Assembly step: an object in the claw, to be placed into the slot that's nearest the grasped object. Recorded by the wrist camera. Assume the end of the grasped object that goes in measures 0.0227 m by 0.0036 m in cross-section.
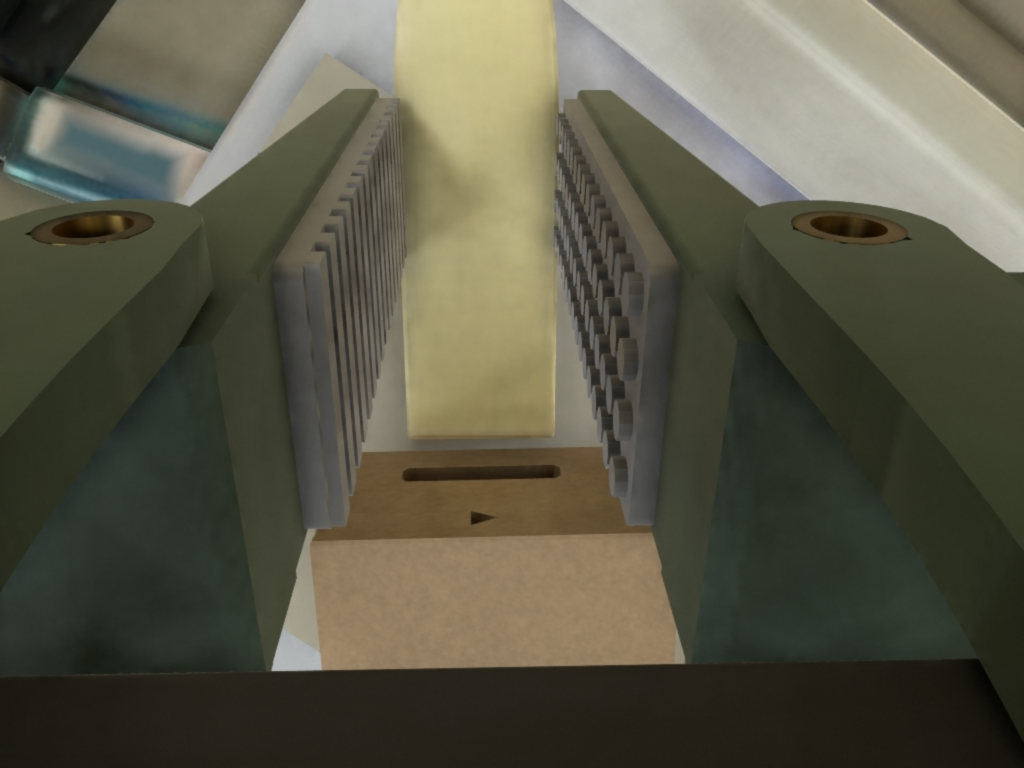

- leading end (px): [481, 437]
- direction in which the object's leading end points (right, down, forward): [0.00, 0.97, 0.25]
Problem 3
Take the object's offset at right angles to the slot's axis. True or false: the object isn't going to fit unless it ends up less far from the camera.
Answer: True
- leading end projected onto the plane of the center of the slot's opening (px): [482, 464]
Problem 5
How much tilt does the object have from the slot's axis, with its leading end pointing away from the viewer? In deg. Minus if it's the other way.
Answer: -3
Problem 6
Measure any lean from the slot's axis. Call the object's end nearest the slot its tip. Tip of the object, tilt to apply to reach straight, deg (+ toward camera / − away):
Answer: -3°
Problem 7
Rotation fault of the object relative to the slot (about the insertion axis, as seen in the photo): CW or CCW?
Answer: CCW
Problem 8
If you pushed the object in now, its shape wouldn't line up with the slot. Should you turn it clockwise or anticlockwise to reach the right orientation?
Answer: Turn it clockwise.
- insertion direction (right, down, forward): [0.02, 0.95, 0.31]
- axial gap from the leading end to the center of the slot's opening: 4.6 mm
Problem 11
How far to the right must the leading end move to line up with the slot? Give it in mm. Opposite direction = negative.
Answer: -0.2
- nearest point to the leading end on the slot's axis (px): [480, 445]
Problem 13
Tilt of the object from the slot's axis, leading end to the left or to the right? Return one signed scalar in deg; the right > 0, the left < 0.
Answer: -1
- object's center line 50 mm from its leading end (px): [477, 97]
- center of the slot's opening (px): [481, 473]
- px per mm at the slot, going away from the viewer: 2.6
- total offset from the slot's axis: 3.2 mm
